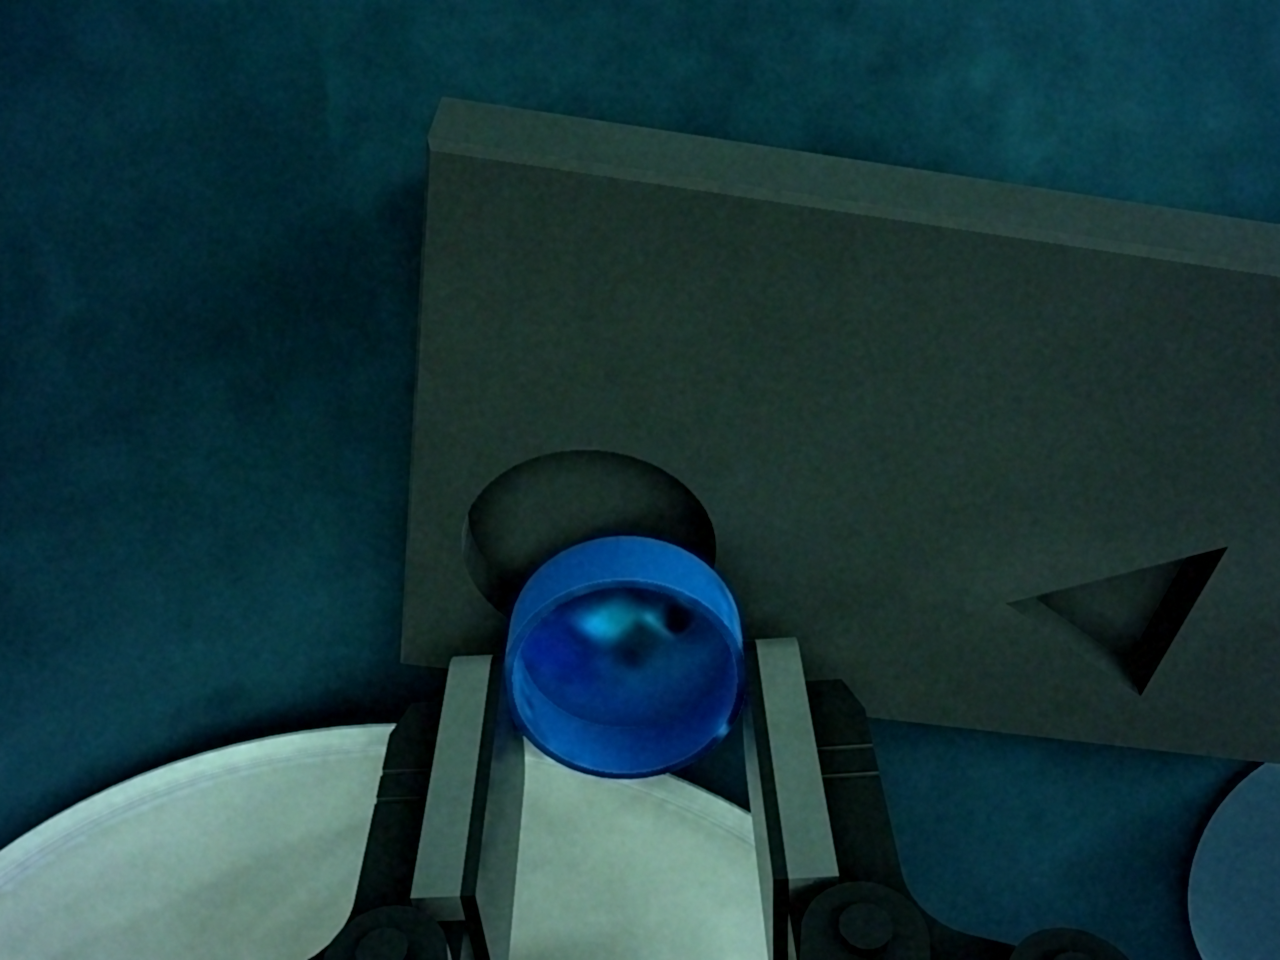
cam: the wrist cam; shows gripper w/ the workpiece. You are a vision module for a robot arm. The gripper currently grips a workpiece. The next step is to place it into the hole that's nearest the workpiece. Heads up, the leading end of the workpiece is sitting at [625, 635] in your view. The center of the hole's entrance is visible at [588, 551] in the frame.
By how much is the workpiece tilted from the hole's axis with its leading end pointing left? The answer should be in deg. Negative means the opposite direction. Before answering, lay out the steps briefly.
Leading end at [625, 635]
10 mm back along its center line: [625, 680]
If it were straight, that would be at [623, 693]
The difference has a component of 0.9 px right
At about 8.08 px/mm, that's 0.9 / 8.08 = 0.1 mm
Its tail end leans asin(0.1 / 10) = 1° that way, so its leading end points left
Answer: 1
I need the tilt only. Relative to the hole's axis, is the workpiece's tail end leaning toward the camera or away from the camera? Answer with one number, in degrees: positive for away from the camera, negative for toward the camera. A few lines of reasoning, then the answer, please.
Leading end at [625, 635]
10 mm back along its center line: [625, 680]
If it were straight, that would be at [623, 693]
The difference has a component of 11.2 px toward the camera
At about 5.55 px/mm, that's 11.2 / 5.55 = 2.0 mm
Its tail end leans asin(2.0 / 10) = 12° that way, so its leading end points away from the camera
Answer: -12
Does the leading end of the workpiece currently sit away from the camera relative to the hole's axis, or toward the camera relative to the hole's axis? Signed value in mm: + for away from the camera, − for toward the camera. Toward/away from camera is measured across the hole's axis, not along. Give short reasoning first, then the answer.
Leading end at [625, 635], hole at [588, 551]
Gap along the axis ≈ 5.2 mm
Pushed straight in, it lands at [626, 607]
Its miss has a component of 54.4 px away from the camera
Scale that way ≈ 5.62 px/mm
Offset = 54.4 / 5.62 = 9.7 mm
Answer: 9.7
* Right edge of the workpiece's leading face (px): [739, 640]
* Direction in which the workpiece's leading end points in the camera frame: [-0.01, -0.44, 0.90]
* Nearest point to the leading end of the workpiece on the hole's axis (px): [587, 579]
